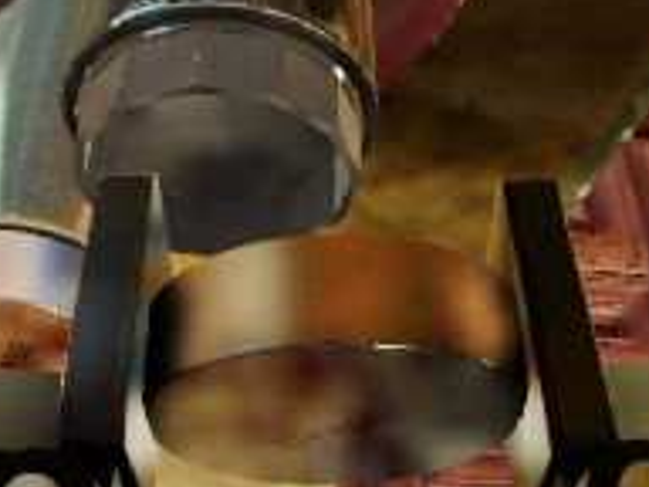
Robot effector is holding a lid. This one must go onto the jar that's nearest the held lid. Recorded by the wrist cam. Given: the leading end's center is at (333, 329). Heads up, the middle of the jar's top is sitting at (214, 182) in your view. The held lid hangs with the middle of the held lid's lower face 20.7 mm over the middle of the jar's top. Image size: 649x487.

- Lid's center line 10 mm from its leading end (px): (336, 406)
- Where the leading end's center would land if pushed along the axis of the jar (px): (329, 189)
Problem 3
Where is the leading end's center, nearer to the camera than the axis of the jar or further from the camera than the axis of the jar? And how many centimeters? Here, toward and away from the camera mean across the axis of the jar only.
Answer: 0.1 cm further
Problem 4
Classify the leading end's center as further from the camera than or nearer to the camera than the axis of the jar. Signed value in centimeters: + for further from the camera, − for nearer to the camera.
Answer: 0.1
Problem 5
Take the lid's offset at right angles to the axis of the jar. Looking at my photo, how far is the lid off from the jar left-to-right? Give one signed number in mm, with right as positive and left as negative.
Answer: +15 mm
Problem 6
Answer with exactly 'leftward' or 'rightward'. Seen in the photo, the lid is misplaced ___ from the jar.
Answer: rightward
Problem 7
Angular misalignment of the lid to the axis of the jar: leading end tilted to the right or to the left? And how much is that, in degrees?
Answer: 1° left
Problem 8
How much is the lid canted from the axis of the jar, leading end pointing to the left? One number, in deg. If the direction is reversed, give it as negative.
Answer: 1
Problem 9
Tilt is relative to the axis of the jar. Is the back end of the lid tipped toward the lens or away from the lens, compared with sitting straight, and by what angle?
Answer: Away from the lens, 2°
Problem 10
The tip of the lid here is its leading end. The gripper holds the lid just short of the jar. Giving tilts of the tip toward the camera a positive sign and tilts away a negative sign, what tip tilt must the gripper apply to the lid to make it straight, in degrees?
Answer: -2°
